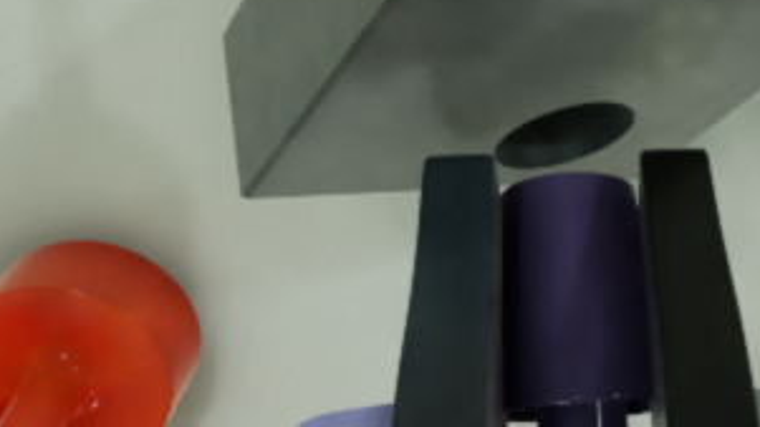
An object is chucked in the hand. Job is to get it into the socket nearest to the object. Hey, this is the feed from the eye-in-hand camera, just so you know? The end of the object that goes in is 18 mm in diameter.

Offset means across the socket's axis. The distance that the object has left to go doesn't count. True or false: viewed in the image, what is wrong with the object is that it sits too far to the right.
False
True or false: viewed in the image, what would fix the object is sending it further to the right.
True
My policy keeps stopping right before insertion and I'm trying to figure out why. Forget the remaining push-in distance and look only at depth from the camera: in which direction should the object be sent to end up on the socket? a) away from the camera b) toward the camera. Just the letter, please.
a
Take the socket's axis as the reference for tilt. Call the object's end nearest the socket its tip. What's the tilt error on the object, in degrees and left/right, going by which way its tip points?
12° right
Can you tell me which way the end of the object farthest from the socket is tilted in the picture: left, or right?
Left
